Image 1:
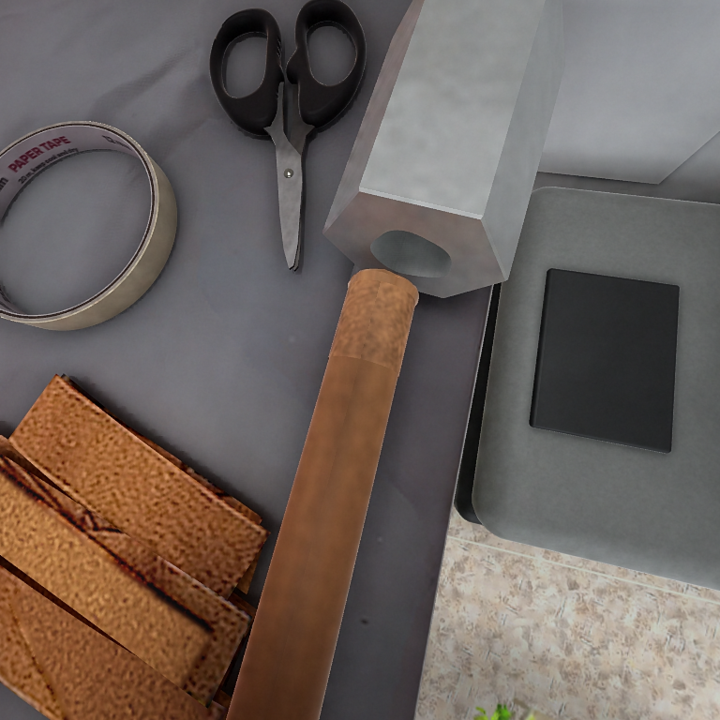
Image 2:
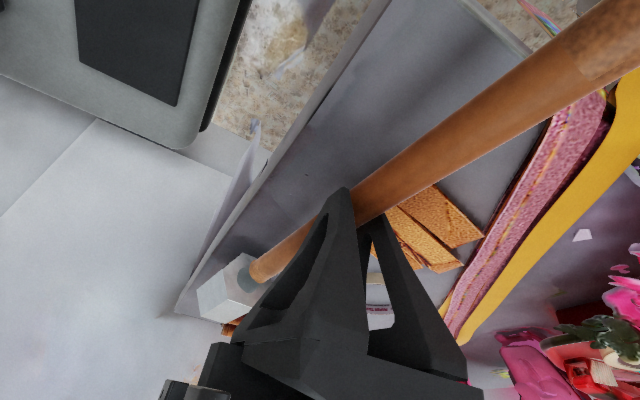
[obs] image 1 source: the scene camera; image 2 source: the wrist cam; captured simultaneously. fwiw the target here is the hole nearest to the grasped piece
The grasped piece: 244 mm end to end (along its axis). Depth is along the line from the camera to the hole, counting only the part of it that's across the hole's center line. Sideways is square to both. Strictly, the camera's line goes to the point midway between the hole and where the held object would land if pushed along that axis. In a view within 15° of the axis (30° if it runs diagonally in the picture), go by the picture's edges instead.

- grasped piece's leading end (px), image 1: (384, 285)
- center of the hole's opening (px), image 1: (410, 256)
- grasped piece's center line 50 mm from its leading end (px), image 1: (334, 480)
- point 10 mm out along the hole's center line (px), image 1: (398, 294)
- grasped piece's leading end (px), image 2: (259, 271)
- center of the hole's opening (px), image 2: (248, 279)
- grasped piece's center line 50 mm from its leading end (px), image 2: (287, 253)
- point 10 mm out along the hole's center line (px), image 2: (254, 275)
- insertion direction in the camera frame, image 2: [-0.59, 0.46, 0.66]
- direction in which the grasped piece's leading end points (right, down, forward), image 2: [-0.52, 0.42, 0.74]
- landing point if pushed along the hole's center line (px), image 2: (256, 273)
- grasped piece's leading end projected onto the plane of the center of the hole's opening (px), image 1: (390, 265)

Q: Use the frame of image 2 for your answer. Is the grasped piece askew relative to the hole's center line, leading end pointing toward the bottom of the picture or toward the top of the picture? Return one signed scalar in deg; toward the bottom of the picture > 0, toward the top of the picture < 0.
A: 0

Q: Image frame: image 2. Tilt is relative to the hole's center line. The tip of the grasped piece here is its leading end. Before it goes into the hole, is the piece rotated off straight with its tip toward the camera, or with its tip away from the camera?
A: It's rotated with its tip away from the camera.

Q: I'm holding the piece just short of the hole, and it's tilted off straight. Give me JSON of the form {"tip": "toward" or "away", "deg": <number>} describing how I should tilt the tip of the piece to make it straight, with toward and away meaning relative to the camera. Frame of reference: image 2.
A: {"tip": "toward", "deg": 6}

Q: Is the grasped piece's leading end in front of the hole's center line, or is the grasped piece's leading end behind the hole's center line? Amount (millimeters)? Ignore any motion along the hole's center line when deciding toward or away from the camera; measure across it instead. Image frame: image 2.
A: behind, 9 mm

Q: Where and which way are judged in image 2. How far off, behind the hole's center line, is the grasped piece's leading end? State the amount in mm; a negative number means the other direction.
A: 9

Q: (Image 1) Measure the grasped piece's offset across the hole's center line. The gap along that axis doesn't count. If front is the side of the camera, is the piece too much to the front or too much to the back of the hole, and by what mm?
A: Too much to the back, 8 mm.

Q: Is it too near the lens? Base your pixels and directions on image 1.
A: No
